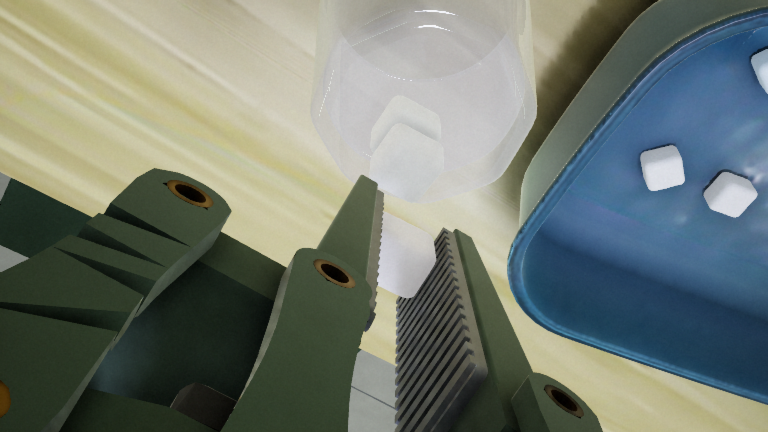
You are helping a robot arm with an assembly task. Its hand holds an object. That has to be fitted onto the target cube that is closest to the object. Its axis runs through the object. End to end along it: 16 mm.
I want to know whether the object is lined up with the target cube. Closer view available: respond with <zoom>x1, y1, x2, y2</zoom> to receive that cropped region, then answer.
<zoom>240, 70, 500, 330</zoom>
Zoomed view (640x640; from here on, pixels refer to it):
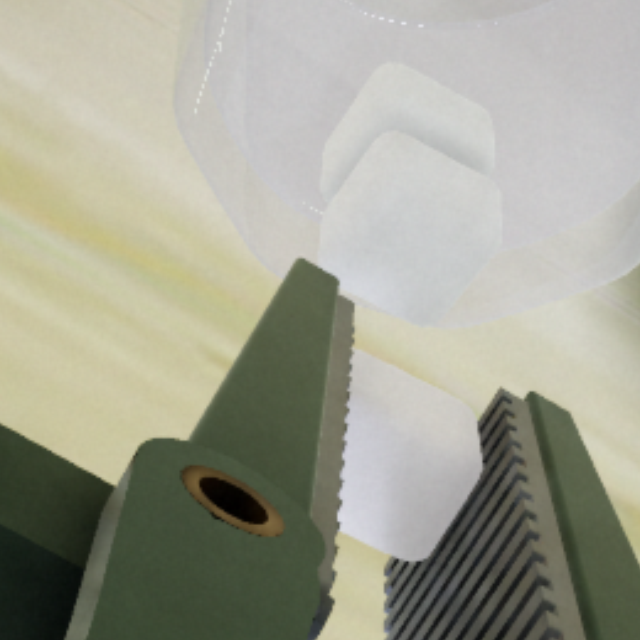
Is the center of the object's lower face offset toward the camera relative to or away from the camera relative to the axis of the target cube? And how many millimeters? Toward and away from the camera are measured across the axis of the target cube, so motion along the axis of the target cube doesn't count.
toward, 0.2 mm
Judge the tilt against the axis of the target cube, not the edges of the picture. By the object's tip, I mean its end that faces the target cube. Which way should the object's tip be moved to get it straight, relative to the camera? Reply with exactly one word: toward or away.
toward
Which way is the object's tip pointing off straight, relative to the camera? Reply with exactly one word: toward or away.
away
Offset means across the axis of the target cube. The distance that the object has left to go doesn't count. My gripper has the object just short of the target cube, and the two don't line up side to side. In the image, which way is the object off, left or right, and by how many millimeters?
Left, 1.9 mm
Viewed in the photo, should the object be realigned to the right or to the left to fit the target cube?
Right
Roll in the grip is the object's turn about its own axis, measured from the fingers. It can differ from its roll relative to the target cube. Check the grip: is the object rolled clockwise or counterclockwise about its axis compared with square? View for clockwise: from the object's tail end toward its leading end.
counterclockwise
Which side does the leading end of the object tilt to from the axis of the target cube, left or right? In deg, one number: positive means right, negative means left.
-1
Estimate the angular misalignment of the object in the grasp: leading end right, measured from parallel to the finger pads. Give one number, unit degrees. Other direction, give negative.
0
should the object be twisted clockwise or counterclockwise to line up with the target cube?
clockwise
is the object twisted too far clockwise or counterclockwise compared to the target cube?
counterclockwise
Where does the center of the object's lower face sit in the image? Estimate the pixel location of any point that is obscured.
x=381, y=423
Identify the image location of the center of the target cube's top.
x=408, y=264
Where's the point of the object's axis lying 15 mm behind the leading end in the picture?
x=379, y=478
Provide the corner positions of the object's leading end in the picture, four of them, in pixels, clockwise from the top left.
x=339, y=334, x=482, y=406, x=423, y=510, x=281, y=441
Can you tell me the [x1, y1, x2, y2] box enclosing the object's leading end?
[281, 334, 482, 510]
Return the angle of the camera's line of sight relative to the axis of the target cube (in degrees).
37°
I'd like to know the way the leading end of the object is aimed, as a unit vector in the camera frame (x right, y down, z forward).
[0.03, -0.29, 0.96]
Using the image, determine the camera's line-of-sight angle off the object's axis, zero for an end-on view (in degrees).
19°
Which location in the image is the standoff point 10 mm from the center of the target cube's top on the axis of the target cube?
x=406, y=322
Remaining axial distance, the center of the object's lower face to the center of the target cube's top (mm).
26.1 mm
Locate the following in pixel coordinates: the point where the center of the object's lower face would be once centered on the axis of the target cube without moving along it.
x=401, y=426
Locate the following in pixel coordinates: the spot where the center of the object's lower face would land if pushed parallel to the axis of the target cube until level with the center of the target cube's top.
x=390, y=262
